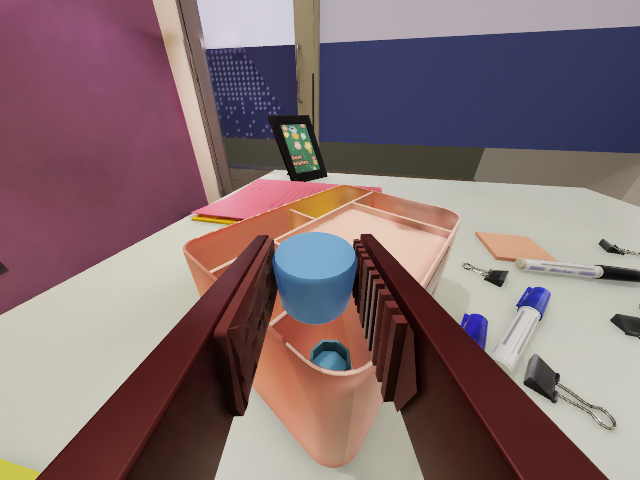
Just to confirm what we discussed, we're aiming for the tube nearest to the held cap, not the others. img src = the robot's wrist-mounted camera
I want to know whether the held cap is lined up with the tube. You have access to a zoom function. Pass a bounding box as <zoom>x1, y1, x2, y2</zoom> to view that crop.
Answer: <zoom>200, 240, 410, 450</zoom>
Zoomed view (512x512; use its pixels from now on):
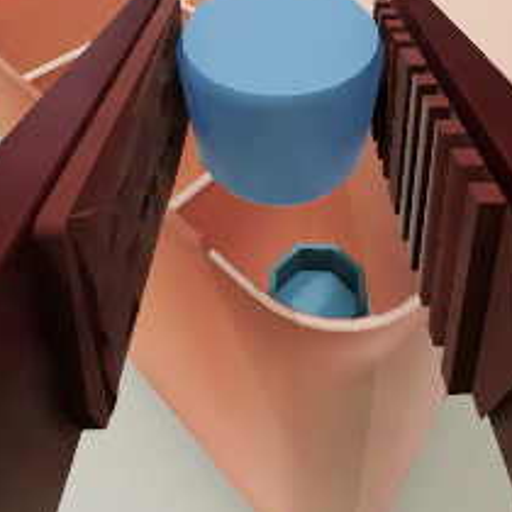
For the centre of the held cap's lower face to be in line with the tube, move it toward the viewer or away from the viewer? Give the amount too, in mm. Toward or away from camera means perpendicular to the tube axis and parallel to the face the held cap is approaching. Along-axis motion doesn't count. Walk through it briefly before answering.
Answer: Leading end at (281, 139), tube at (317, 287)
Gap along the axis ≈ 41.0 mm
Pushed straight on, it lands at (281, 289)
Its miss has a component of 3.6 px toward the viewer
Scale that way ≈ 5.06 px/mm
Offset = 3.6 / 5.06 = 0.7 mm
So: Away, 0.7 mm
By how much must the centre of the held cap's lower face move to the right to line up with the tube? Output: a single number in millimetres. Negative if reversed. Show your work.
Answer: Leading end at (281, 139), tube at (317, 287)
Gap along the axis ≈ 41.0 mm
Pushed straight on, it lands at (281, 289)
Its miss has a component of 35.9 px to the left
Scale that way ≈ 5.09 px/mm
Offset = 35.9 / 5.09 = 7.1 mm
So: 7.1
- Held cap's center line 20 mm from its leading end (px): (280, 35)
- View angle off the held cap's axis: 43 deg
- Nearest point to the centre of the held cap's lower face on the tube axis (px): (327, 137)
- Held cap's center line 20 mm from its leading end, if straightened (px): (281, 32)
